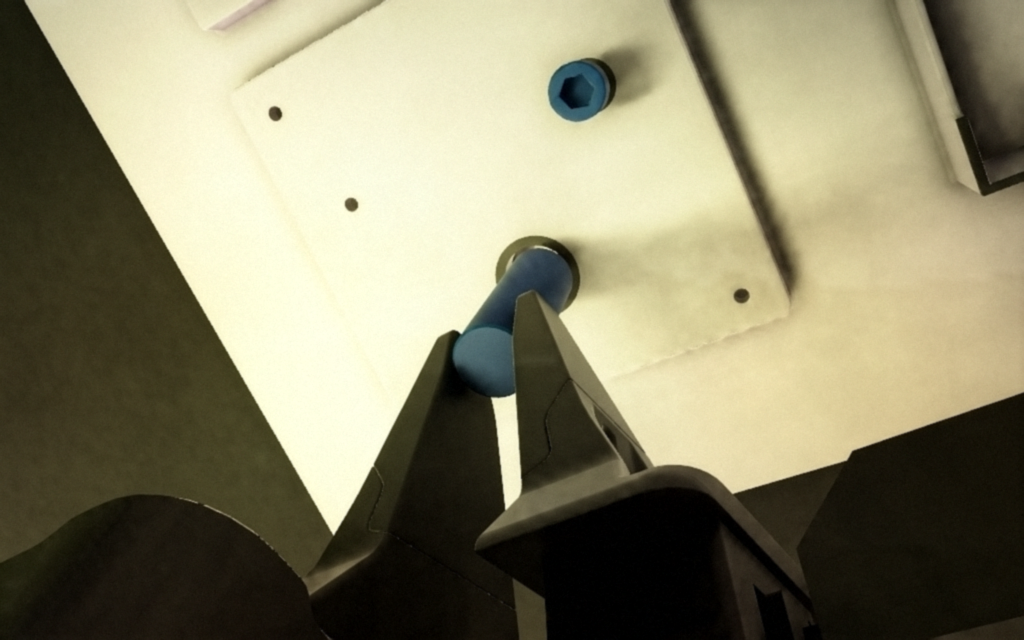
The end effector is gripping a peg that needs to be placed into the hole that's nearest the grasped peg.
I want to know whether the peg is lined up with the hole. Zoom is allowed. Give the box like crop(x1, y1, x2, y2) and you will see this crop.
crop(450, 180, 660, 390)
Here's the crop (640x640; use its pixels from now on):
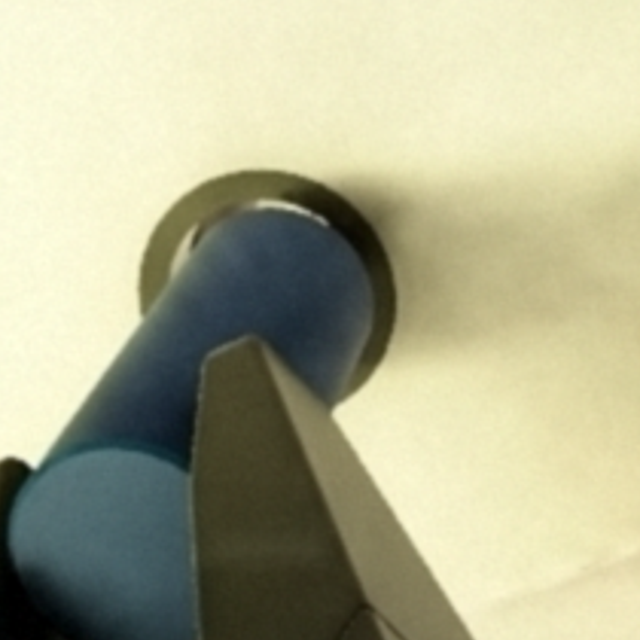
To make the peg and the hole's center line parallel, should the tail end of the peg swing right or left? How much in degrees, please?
Right, 1 degree
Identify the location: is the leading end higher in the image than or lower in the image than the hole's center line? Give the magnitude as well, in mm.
Higher, 1.8 mm
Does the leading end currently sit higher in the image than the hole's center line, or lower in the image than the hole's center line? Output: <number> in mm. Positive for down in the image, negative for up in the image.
-1.8
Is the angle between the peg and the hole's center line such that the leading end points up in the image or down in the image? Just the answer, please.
Up
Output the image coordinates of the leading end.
(277, 299)
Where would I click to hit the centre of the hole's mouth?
(265, 298)
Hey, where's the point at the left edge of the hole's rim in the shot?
(166, 292)
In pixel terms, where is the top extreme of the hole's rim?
(266, 199)
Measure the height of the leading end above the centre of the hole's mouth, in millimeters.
6.2 mm
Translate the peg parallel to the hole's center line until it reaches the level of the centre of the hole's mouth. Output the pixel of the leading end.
(291, 279)
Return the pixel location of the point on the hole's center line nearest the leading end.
(251, 318)
